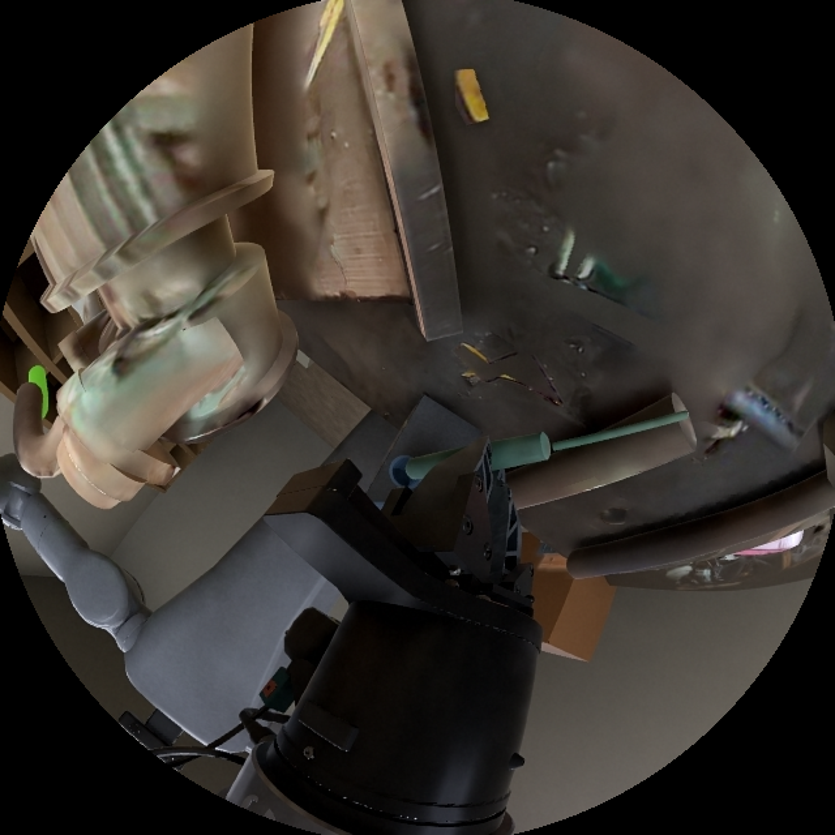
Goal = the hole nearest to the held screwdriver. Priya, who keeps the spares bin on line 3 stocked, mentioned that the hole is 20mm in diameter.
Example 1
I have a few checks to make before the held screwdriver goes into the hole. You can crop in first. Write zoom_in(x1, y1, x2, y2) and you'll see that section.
zoom_in(310, 420, 450, 560)
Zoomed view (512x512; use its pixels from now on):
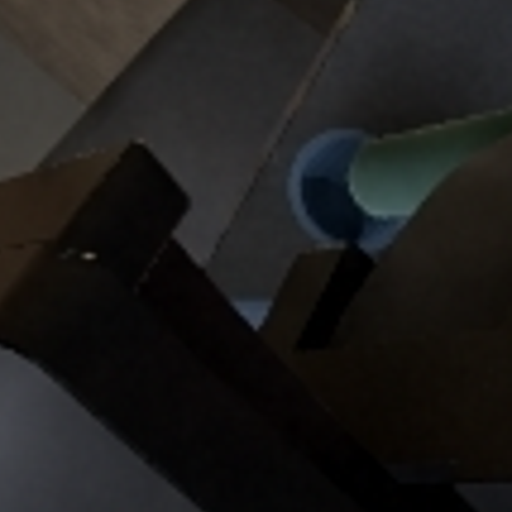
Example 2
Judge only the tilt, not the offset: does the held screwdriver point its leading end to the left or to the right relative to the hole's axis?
Left
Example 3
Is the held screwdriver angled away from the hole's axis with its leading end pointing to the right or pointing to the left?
Left
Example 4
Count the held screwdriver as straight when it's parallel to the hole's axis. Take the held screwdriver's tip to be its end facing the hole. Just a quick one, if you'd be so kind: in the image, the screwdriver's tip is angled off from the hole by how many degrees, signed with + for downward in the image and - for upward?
-4°
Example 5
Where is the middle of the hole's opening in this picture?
[352, 190]
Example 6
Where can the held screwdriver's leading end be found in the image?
[363, 180]
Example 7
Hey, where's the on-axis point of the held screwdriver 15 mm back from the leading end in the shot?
[428, 170]
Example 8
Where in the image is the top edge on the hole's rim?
[353, 138]
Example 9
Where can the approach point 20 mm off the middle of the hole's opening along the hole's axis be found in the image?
[387, 159]
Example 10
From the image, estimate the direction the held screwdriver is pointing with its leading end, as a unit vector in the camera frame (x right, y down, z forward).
[-0.75, 0.23, 0.62]
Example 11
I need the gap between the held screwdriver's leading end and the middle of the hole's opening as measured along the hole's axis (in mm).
5
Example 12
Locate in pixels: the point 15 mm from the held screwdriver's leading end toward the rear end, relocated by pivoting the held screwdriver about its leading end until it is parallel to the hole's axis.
[391, 156]
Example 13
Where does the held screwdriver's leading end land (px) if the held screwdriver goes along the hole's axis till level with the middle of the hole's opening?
[355, 188]
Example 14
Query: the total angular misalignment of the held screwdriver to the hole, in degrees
30
